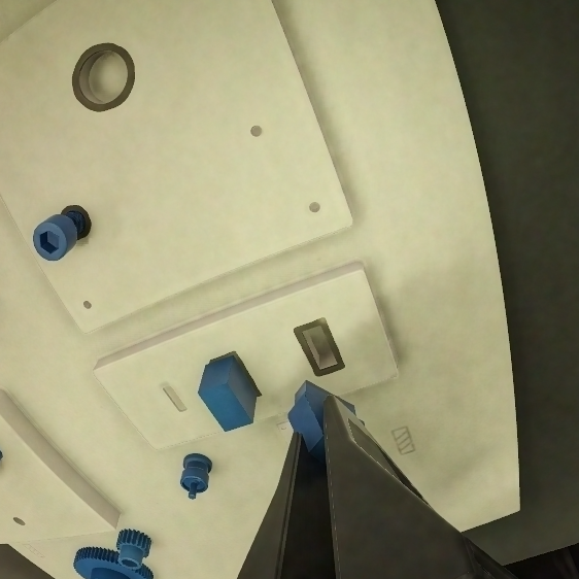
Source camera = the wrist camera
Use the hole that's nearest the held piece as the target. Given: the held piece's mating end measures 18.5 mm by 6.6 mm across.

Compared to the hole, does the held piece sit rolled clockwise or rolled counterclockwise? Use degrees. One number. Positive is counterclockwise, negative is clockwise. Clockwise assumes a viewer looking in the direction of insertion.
36

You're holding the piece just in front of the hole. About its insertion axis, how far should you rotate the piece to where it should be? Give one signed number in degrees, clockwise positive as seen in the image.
+36°

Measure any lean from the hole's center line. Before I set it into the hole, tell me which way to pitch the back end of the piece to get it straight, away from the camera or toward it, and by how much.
Away from the camera by 8°

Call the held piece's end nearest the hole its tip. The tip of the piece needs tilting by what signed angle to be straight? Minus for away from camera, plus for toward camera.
+8°
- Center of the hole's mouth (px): (320, 349)
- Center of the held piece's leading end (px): (325, 400)
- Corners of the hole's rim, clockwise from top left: (301, 331), (320, 325), (338, 365), (320, 371)
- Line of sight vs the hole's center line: 35°
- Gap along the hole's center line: 28.9 mm
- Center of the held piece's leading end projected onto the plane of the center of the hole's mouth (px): (319, 348)
